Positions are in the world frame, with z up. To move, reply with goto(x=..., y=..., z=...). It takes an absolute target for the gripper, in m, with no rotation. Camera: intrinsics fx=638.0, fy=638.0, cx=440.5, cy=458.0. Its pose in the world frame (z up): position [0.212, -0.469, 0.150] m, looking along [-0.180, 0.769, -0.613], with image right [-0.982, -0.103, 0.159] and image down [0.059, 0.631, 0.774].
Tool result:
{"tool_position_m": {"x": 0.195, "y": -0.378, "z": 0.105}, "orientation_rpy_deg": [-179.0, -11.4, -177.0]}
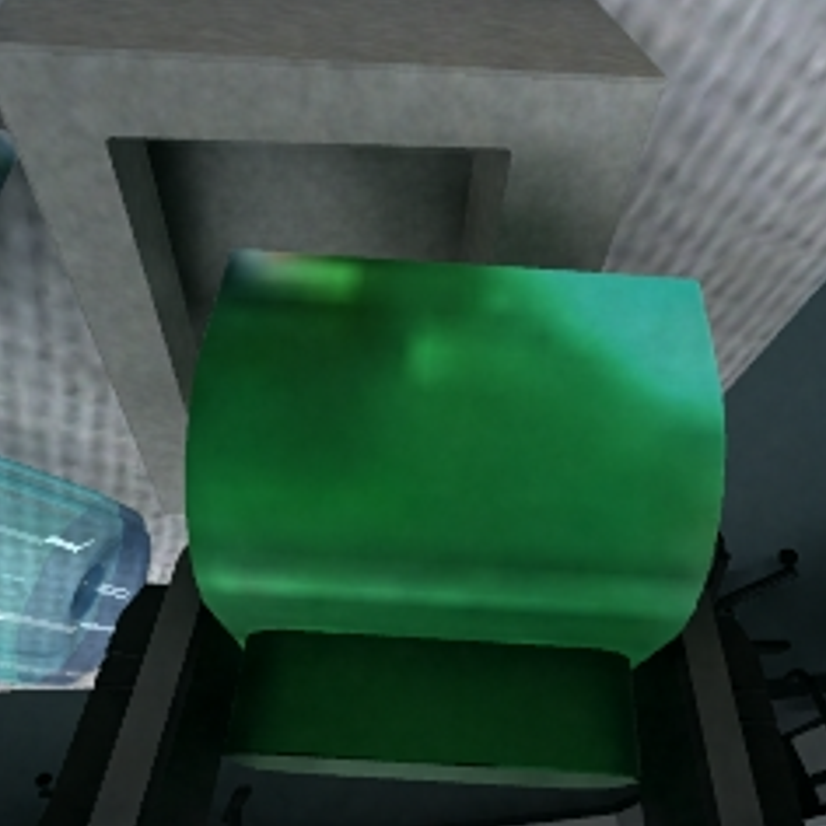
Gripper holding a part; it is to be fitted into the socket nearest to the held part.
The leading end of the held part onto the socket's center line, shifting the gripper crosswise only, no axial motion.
goto(x=0.215, y=-0.377, z=0.105)
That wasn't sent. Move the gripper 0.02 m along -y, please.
goto(x=0.195, y=-0.398, z=0.105)
